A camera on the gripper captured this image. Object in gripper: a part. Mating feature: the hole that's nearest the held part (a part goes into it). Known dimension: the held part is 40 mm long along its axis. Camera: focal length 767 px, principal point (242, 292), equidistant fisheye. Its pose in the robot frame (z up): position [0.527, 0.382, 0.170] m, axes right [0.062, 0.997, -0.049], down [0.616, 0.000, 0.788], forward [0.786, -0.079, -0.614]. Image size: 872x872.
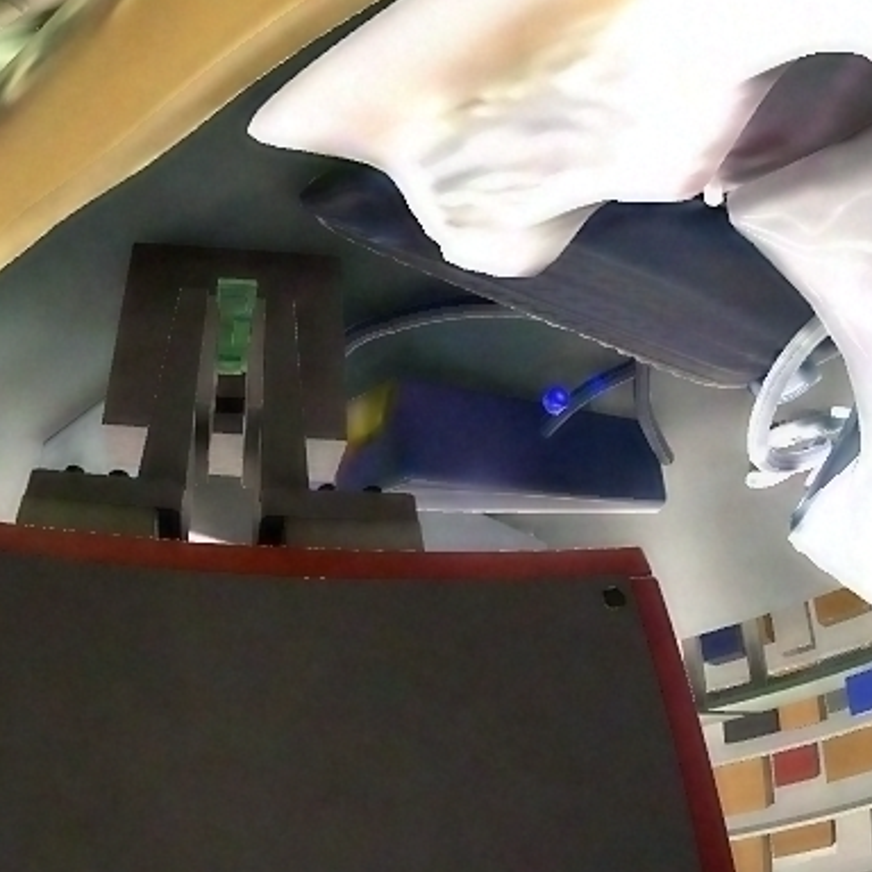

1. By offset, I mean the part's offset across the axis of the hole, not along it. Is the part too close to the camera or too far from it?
Too close

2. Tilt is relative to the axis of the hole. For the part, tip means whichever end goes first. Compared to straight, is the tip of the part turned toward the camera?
No

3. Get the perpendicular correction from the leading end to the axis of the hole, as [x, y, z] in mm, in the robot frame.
[0.0, 0.1, -1.7]

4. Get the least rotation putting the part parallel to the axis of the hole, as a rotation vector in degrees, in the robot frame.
[0, -3, 0]

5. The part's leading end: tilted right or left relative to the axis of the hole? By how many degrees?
0°
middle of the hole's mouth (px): (230, 405)
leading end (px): (232, 371)
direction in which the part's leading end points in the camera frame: [-0.04, 0.57, 0.82]
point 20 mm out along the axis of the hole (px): (232, 368)
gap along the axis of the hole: 21.2 mm
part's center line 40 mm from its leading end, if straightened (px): (238, 276)
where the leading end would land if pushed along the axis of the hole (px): (229, 410)
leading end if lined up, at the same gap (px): (232, 366)
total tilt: 3°
